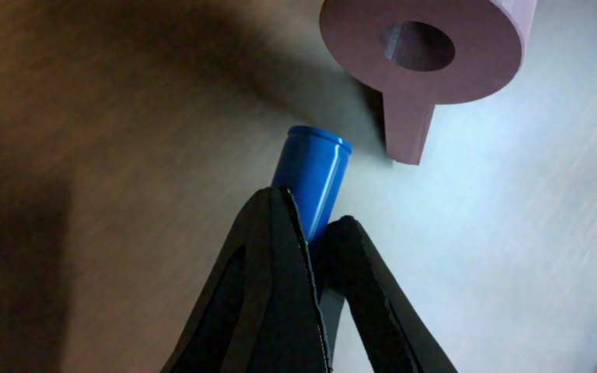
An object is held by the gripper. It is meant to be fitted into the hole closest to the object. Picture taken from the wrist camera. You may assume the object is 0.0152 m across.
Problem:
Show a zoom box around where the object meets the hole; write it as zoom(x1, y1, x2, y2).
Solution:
zoom(200, 0, 530, 330)
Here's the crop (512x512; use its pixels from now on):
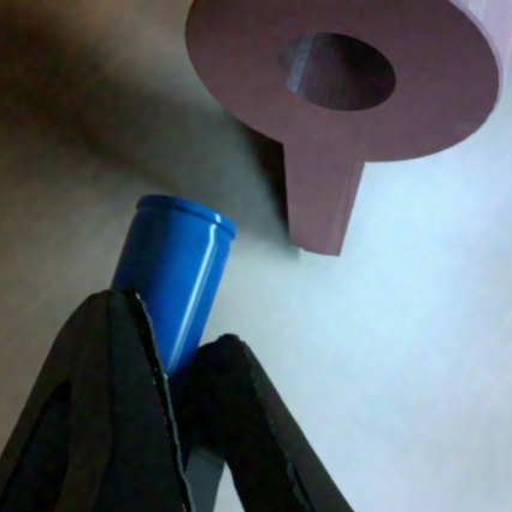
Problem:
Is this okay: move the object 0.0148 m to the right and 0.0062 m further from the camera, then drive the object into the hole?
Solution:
Not yet. Swing the object's back end 10° nearer to the camera, pivoting on its leading end. Then make that move, and guide it straight in.
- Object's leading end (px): (187, 215)
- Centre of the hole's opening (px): (334, 73)
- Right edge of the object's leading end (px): (237, 230)
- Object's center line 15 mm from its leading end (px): (155, 312)
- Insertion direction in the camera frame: [0.32, -0.88, 0.34]
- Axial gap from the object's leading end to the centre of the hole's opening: 0.0357 m
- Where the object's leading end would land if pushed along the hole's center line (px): (255, 24)
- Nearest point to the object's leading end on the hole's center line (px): (276, 262)
